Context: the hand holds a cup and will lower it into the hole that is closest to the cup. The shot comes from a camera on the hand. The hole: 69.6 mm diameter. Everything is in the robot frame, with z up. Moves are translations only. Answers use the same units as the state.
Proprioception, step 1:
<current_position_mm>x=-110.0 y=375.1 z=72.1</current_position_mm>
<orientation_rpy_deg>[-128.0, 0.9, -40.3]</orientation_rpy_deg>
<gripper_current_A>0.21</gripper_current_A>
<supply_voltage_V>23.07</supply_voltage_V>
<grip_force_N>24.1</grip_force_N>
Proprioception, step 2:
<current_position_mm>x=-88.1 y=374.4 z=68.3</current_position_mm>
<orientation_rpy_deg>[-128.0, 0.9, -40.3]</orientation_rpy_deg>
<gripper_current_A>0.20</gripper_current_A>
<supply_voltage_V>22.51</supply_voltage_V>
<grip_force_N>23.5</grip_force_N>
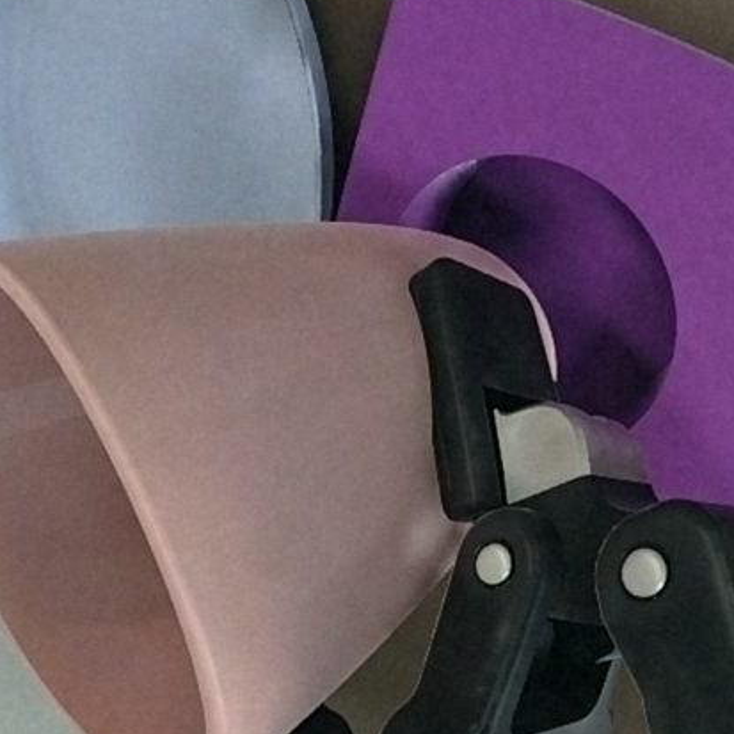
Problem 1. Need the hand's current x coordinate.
-88.1 mm

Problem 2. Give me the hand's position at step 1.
x=-110.0 y=375.1 z=72.1

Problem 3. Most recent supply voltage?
22.51 V
